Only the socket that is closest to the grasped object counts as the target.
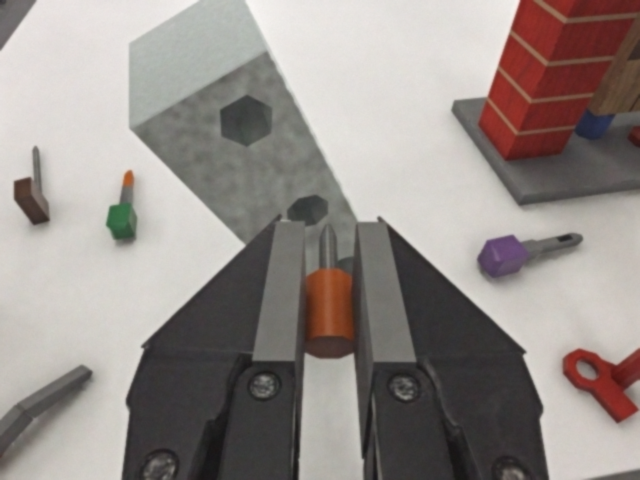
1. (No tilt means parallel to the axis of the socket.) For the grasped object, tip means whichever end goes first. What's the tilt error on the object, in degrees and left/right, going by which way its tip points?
16° right

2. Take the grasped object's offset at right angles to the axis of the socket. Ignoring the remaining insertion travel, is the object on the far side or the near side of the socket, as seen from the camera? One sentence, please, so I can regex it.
It is on the near side.

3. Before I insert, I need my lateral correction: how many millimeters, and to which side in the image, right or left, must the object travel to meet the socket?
4.0 mm, left
